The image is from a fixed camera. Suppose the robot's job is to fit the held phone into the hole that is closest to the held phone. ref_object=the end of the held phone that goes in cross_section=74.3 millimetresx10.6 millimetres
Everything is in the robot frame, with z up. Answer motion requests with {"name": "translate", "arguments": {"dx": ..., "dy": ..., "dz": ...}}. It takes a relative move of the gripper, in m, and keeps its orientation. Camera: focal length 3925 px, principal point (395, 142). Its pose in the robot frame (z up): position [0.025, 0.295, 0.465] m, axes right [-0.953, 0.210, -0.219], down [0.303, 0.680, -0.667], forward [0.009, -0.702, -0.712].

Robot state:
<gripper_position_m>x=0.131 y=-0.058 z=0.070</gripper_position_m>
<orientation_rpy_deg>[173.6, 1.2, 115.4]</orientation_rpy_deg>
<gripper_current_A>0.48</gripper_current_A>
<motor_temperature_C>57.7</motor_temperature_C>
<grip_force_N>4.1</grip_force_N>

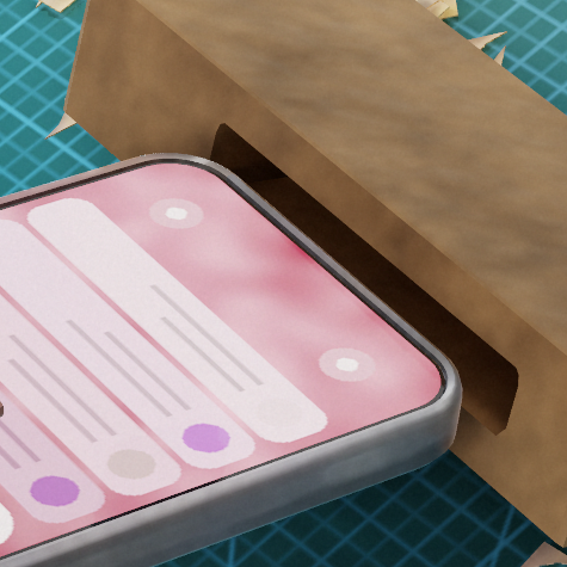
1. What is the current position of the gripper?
x=0.131 y=-0.058 z=0.070
